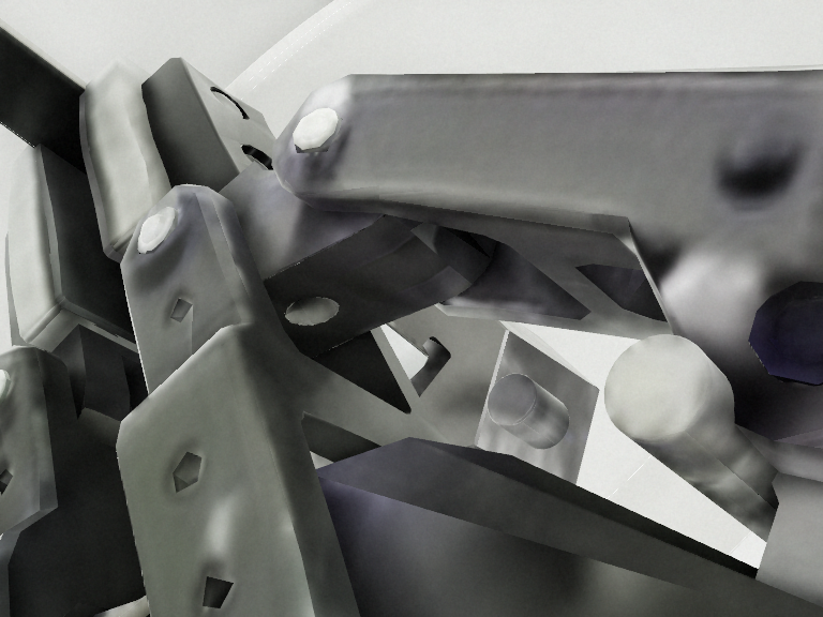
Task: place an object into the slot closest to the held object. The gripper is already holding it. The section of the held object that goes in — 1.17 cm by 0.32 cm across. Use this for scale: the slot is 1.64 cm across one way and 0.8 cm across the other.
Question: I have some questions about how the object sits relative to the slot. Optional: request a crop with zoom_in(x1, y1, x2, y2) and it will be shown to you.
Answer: zoom_in(360, 320, 530, 490)
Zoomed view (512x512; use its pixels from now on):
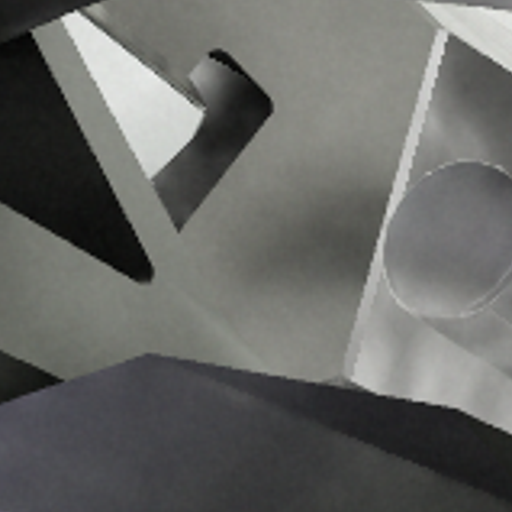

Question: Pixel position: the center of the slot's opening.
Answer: (167, 173)

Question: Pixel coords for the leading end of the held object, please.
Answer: (143, 162)

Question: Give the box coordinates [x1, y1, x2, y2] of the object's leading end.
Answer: [69, 86, 219, 238]

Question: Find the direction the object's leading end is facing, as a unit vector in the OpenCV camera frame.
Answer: [0.61, 0.50, 0.61]

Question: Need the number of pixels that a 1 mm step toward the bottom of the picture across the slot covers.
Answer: 15.8

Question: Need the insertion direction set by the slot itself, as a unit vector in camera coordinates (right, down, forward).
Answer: [0.65, 0.39, 0.66]

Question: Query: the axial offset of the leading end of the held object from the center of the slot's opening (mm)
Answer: 7 mm

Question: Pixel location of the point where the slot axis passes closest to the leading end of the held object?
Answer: (99, 137)

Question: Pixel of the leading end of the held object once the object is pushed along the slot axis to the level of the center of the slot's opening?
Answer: (211, 198)

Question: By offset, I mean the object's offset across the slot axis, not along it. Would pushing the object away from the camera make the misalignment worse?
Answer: No

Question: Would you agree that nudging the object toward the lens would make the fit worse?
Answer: Yes

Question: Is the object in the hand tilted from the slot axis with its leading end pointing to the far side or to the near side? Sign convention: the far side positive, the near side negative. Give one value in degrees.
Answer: -2.6

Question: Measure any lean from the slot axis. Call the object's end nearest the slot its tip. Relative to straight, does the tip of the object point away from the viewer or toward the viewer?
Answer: toward

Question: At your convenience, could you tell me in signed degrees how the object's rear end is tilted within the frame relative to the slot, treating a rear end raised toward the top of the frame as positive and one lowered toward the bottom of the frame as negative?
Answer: +6.8°

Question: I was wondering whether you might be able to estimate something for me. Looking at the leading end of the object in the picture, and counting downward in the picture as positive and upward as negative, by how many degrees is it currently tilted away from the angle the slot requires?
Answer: +6.8°

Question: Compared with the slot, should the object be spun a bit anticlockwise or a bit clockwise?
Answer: anticlockwise

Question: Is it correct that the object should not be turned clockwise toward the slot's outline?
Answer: Yes

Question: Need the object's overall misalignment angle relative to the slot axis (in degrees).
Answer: 7.2°
